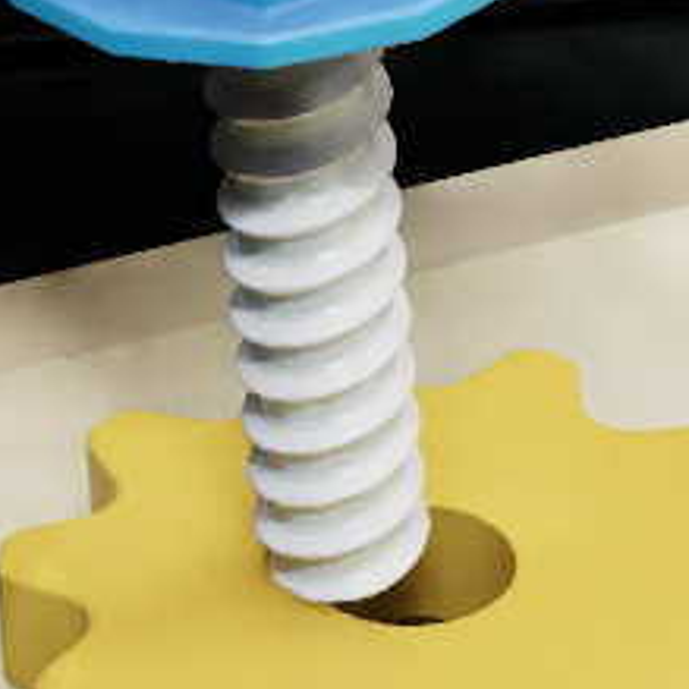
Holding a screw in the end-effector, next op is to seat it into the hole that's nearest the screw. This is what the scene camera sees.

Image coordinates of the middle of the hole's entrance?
(411, 562)
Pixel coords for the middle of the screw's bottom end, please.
(347, 559)
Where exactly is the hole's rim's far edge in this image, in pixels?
(408, 502)
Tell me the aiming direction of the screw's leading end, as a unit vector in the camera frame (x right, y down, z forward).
[0.09, 0.82, 0.57]
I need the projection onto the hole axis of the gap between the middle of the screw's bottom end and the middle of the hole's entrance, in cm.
0.09 cm
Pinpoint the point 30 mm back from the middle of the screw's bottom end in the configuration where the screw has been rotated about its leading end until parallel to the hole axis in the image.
(334, 153)
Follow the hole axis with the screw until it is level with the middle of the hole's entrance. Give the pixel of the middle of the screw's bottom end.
(347, 570)
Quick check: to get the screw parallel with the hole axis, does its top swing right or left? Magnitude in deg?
right, 3°
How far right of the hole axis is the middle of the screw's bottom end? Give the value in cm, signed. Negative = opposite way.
-0.41
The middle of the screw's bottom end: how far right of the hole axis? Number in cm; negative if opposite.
-0.41
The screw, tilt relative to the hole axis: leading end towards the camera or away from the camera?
away
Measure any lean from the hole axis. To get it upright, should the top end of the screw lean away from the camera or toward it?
away
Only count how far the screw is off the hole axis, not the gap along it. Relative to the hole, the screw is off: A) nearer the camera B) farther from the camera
A
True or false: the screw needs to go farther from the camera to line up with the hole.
True
